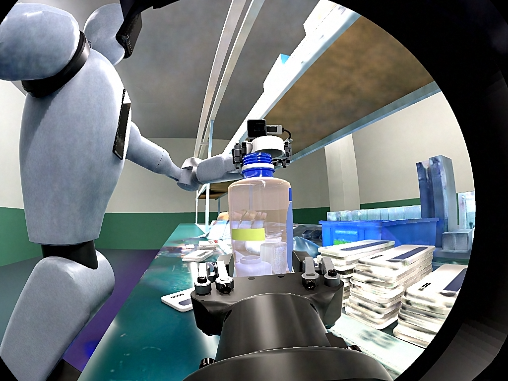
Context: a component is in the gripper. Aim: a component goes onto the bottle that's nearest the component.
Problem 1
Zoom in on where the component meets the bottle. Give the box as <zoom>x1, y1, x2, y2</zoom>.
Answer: <zoom>220, 80, 320, 180</zoom>
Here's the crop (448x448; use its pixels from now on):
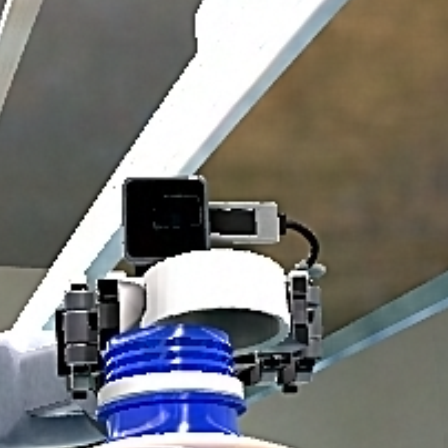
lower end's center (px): (216, 334)
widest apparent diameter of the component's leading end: 148 px
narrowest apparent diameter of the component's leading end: 51 px
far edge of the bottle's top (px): (170, 357)
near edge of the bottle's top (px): (165, 324)
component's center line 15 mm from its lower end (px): (212, 279)
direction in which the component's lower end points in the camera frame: [0.04, 0.98, -0.18]
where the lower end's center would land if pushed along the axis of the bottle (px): (216, 342)
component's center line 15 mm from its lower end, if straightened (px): (212, 277)
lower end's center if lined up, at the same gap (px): (167, 333)
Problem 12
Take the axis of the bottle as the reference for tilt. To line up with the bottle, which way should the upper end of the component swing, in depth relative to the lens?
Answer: Toward the lens
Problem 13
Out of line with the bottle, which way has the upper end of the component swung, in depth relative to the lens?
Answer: Away from the lens
